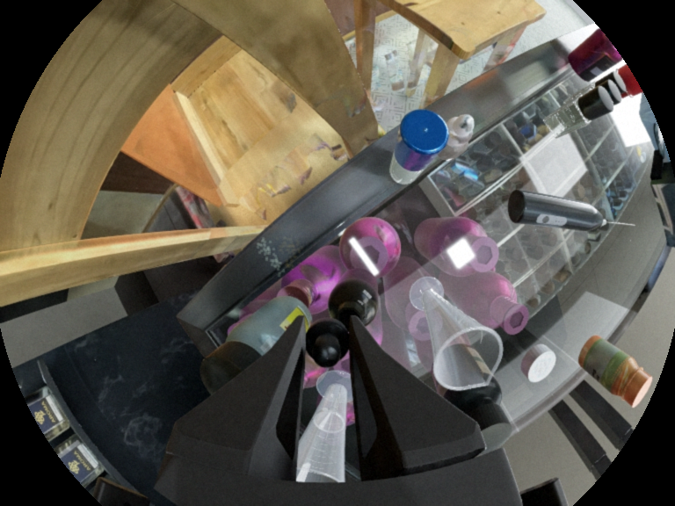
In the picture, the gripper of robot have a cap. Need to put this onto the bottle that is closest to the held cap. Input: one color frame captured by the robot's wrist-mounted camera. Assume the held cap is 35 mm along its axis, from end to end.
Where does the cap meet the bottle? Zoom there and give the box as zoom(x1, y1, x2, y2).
zoom(260, 290, 380, 410)
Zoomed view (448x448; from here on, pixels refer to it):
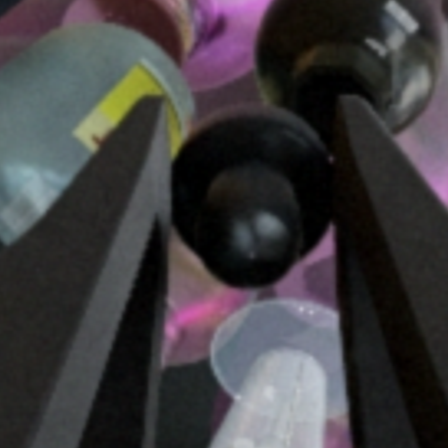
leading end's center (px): (252, 176)
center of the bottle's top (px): (331, 112)
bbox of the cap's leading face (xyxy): [174, 101, 330, 249]
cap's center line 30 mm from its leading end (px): (248, 240)
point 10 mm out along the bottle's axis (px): (323, 138)
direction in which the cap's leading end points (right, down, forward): [-0.03, 0.12, 0.99]
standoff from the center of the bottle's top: 19.9 mm
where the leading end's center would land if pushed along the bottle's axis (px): (277, 121)
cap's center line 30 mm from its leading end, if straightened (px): (199, 296)
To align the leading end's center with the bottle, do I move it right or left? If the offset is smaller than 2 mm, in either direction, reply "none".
right
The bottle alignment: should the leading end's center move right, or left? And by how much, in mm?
right, 7.7 mm
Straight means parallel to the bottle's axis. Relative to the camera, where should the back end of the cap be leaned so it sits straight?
Away from the camera
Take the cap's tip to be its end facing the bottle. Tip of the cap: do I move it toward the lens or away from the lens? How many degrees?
Toward the lens, 17°
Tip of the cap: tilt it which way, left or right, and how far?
5° to the right
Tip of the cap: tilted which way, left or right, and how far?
5° to the left
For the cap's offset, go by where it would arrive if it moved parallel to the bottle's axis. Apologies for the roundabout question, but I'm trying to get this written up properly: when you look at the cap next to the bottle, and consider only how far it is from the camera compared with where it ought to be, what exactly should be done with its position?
Move it closer to the camera
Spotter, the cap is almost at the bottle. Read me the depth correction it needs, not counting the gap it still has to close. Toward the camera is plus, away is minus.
+4.7 mm
